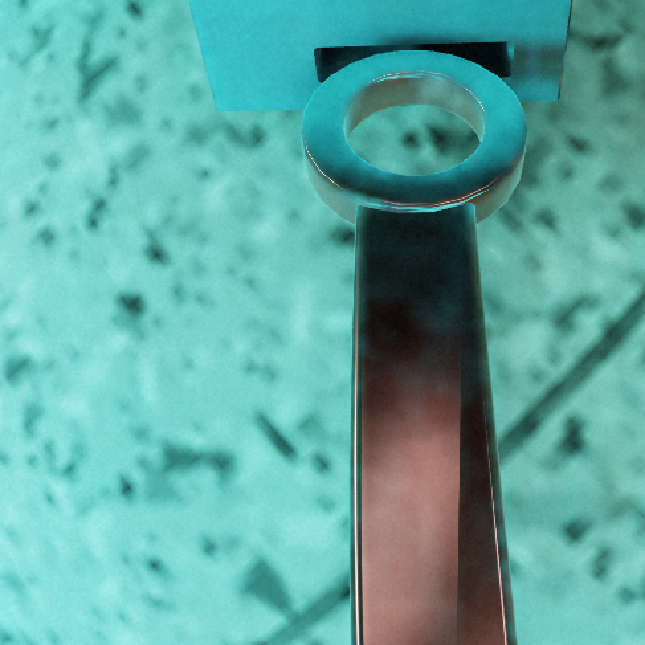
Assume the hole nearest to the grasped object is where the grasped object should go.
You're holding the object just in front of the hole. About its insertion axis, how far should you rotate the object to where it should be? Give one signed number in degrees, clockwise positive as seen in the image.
-2°

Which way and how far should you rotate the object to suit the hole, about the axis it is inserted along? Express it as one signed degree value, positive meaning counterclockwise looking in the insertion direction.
+2°

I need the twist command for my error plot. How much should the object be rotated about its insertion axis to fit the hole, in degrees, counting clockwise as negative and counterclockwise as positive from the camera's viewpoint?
2°

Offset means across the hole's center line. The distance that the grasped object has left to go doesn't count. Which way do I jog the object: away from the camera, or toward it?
away

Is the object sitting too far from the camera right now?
No
